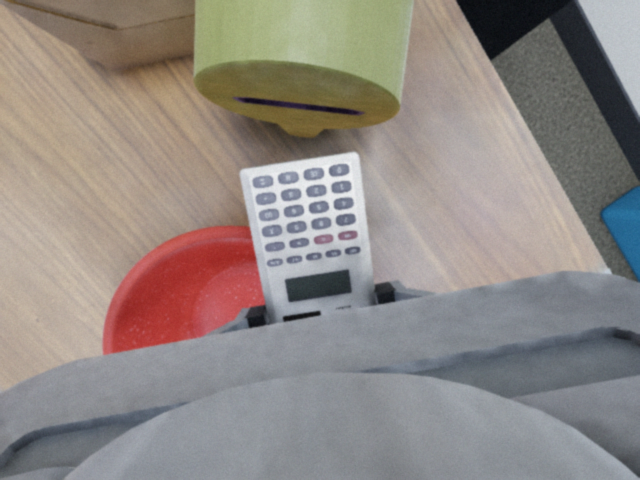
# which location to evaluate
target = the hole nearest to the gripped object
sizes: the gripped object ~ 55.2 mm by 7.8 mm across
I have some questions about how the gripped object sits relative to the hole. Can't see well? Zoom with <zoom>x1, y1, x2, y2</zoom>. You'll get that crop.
<zoom>80, 10, 440, 370</zoom>
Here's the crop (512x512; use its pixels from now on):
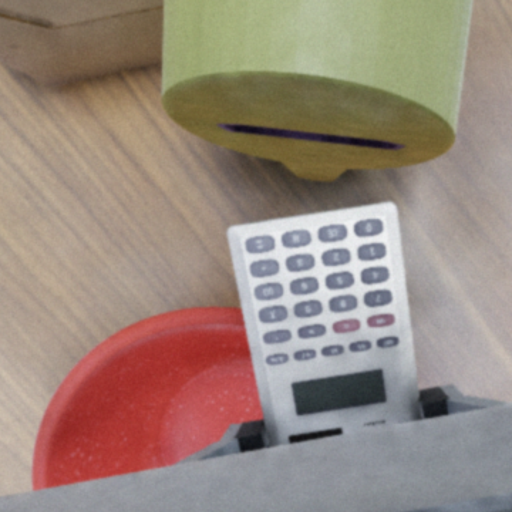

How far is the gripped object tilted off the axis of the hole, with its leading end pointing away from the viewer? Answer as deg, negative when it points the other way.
-1

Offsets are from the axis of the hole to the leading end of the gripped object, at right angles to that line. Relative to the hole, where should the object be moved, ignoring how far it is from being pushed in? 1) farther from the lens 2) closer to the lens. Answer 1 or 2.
1

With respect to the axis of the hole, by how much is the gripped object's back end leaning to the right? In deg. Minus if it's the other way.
14

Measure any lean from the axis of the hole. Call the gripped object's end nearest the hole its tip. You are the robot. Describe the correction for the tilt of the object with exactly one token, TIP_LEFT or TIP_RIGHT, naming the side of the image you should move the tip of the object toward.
TIP_RIGHT
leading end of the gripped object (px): [311, 213]
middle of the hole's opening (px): [312, 136]
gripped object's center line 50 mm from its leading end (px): [334, 361]
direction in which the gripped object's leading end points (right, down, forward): [-0.15, -0.97, -0.19]
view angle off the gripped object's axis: 85°
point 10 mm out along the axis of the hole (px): [309, 168]
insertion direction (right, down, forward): [0.09, -0.98, -0.16]
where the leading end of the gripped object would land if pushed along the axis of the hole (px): [317, 132]
